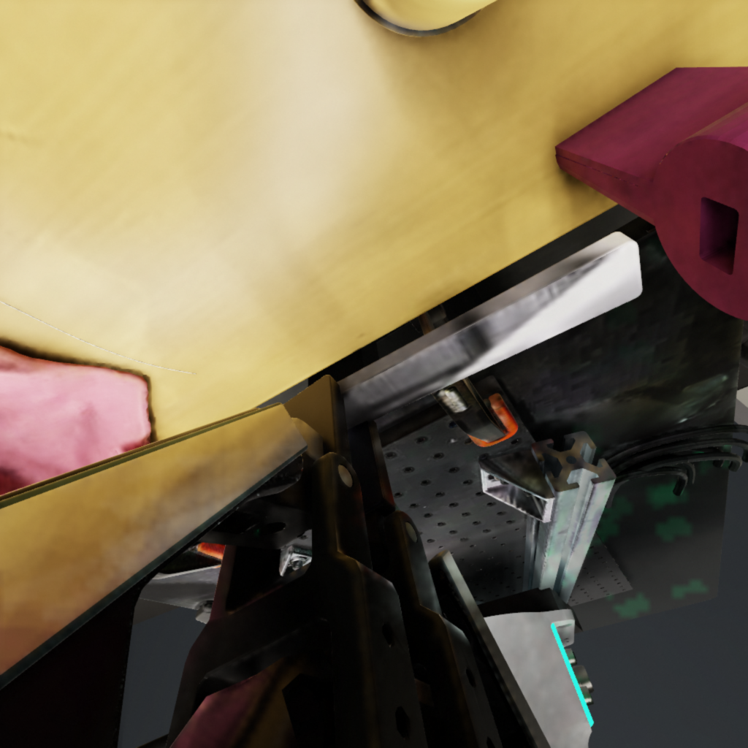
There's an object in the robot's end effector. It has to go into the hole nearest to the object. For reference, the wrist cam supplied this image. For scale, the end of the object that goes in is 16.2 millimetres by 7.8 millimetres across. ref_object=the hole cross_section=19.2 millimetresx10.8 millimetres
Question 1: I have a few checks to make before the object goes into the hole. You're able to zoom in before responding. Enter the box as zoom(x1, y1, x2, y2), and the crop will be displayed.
zoom(328, 80, 748, 500)
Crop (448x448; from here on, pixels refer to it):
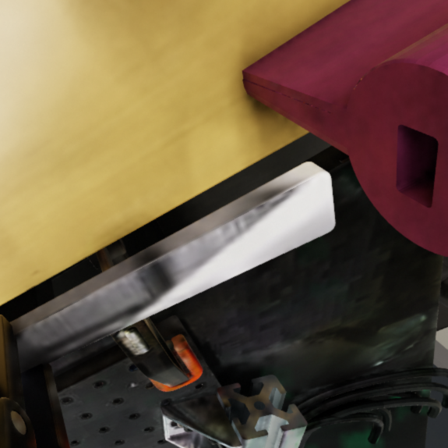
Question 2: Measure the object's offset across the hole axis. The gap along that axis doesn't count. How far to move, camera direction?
8.3 mm away from the camera.
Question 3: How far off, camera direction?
8.3 mm too close to the camera.
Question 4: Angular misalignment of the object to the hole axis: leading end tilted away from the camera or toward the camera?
Toward
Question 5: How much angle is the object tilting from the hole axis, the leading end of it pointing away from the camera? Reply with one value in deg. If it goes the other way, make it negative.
-3
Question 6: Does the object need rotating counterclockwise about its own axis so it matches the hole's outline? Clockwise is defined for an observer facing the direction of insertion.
No
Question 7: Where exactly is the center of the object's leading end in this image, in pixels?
(327, 192)
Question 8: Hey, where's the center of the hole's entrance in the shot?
(415, 167)
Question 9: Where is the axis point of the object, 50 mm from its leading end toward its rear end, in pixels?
(127, 292)
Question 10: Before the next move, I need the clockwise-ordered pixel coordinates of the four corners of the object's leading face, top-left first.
(311, 157), (331, 169), (342, 226), (323, 211)
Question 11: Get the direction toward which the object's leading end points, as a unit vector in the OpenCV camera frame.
[0.83, -0.43, -0.35]
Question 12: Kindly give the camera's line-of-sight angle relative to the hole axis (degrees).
62°
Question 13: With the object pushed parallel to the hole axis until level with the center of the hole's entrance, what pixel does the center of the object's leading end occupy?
(429, 138)
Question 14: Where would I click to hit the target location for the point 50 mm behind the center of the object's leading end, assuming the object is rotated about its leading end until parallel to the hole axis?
(128, 296)
